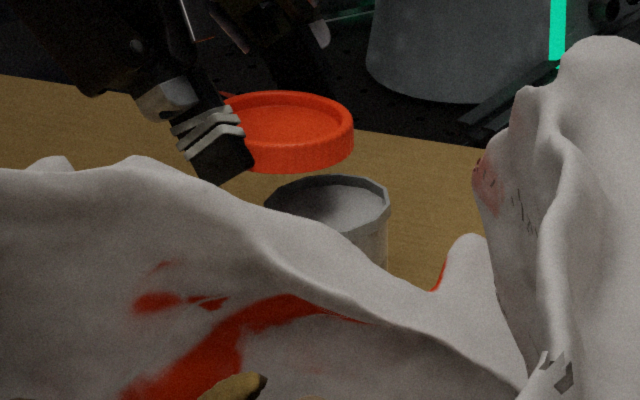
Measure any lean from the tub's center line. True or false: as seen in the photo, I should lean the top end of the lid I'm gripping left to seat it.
True
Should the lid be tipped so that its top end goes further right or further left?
left
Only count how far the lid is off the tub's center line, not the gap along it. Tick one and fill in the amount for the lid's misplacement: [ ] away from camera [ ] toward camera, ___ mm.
Away from camera, 3.5 mm
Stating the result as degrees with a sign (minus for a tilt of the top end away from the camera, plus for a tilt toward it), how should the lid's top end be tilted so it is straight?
+2.3°
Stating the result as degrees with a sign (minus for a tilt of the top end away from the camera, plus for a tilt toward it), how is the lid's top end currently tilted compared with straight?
-2.3°
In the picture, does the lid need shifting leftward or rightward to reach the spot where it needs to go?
It needs shifting rightward.
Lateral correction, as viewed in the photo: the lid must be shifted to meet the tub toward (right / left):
Right
